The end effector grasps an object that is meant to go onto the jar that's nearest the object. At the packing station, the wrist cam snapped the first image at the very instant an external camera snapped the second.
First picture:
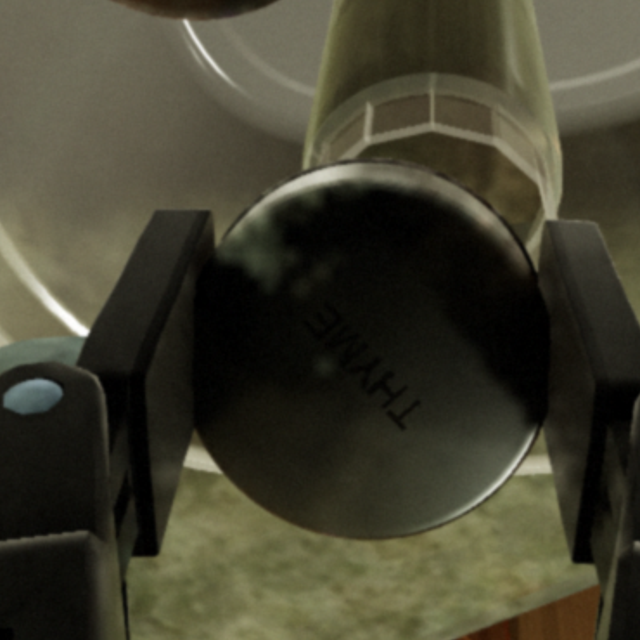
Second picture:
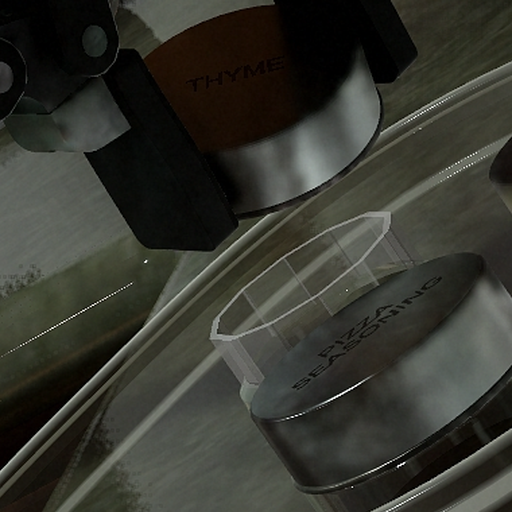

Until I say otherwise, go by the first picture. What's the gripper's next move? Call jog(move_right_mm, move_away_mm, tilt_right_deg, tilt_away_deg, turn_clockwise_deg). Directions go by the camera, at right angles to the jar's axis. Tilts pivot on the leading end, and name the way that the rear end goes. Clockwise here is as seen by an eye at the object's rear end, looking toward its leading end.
jog(7.6, 0.9, 0, 25, 0)
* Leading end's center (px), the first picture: [370, 329]
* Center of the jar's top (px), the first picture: [430, 234]
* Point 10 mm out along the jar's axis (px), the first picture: [429, 277]
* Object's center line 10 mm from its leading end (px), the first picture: [367, 354]
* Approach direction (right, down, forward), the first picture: [0.05, -0.55, 0.84]
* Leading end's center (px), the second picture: [259, 143]
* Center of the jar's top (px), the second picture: [300, 275]
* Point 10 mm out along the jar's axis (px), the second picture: [268, 228]
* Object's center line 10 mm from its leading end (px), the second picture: [242, 96]
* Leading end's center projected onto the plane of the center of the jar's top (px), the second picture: [331, 248]
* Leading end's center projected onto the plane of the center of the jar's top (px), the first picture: [378, 227]
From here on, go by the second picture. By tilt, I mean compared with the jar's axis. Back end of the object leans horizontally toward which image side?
Right
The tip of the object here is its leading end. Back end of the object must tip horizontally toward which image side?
Left
